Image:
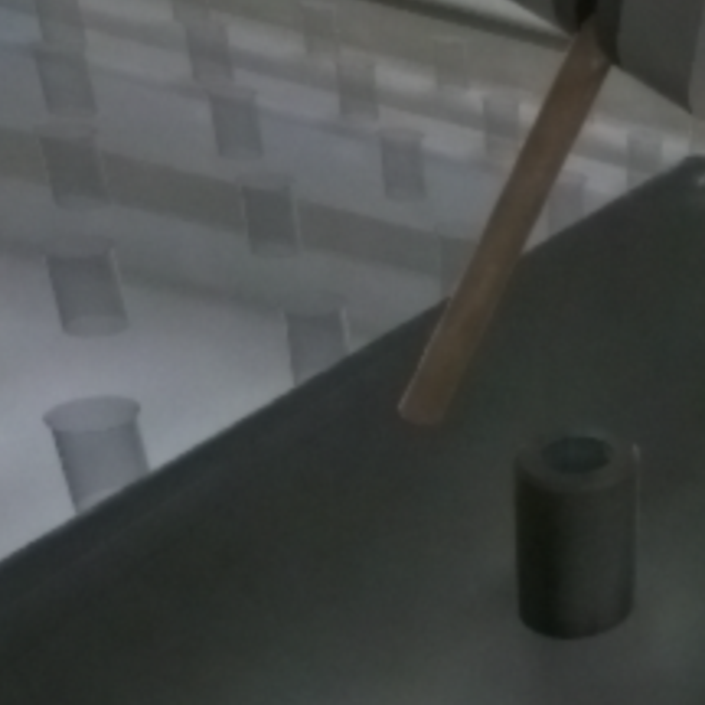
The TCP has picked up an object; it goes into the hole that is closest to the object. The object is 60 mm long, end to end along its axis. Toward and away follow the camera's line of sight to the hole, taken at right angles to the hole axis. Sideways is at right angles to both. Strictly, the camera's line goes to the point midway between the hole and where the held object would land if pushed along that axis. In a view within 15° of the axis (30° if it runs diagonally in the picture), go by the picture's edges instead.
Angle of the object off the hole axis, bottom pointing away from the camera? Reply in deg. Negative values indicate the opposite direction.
-3
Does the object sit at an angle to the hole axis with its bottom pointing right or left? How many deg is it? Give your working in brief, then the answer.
Bottom at [418, 416]
20 mm back along its center line: [541, 161]
If it were straight, that would be at [392, 132]
The difference has a component of 147.0 px right
At about 19.4 px/mm, that's 147.0 / 19.4 = 7.6 mm
Its upper end leans asin(7.6 / 20) = 22° that way, so its bottom points left
Final answer: 22 degrees left
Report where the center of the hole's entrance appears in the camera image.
[577, 454]
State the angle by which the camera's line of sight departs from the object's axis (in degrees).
61
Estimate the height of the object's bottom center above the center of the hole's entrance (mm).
1.6
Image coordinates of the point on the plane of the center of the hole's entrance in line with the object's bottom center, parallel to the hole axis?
[420, 435]
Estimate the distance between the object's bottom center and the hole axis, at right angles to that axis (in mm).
9.9
